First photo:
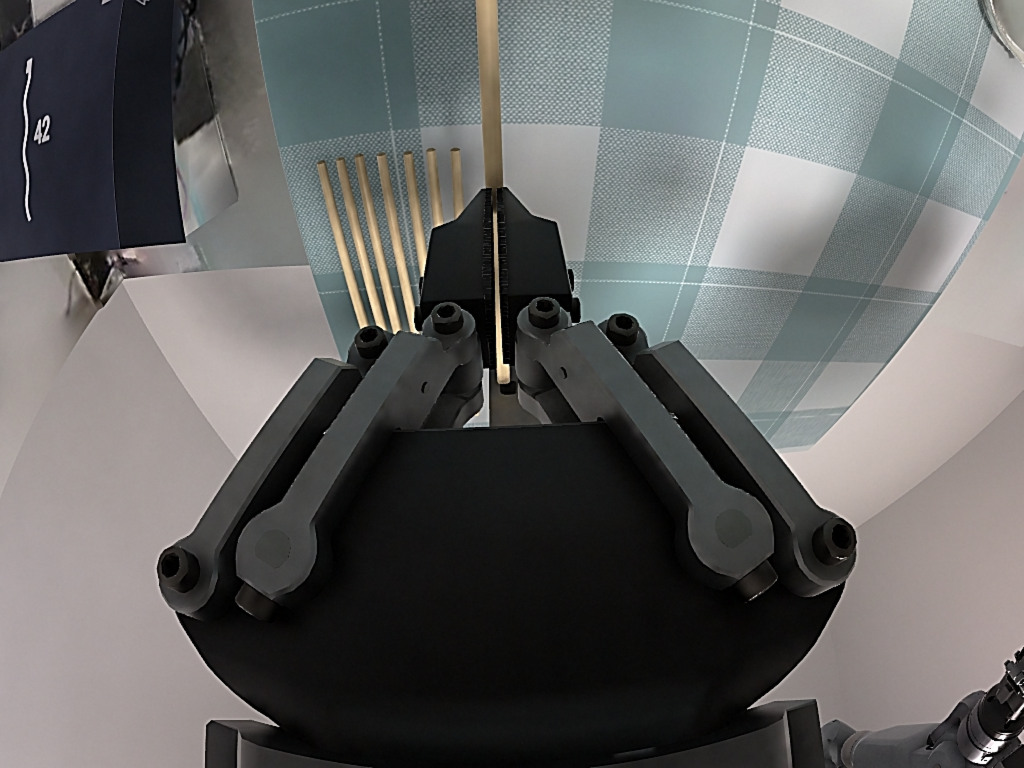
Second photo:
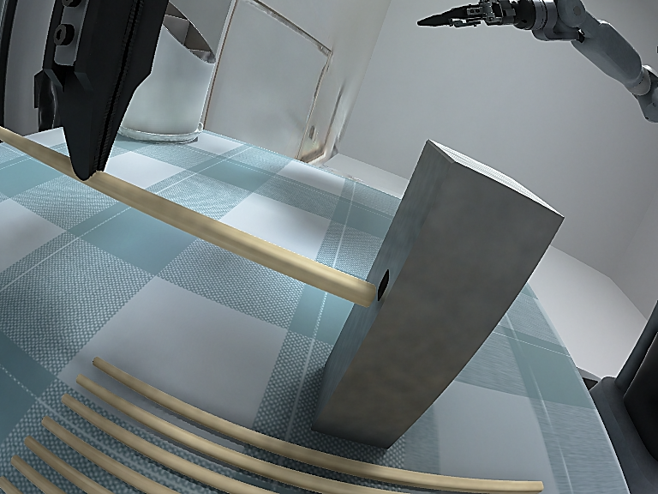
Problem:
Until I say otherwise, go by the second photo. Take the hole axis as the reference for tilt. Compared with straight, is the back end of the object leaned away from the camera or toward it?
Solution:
Toward the camera
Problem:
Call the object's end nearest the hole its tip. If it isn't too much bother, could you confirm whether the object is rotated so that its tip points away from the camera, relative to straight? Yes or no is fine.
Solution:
Yes
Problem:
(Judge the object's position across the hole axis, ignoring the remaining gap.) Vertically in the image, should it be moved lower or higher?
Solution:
Higher
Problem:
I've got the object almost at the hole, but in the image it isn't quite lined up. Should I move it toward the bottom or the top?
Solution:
top
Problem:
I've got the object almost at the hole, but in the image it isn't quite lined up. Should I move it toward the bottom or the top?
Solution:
top
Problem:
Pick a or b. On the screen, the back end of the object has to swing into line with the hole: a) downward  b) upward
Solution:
a
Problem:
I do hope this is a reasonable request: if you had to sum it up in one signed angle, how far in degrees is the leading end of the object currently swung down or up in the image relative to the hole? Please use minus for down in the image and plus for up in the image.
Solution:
-2.4°
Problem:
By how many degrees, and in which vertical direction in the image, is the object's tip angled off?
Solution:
2.4° down
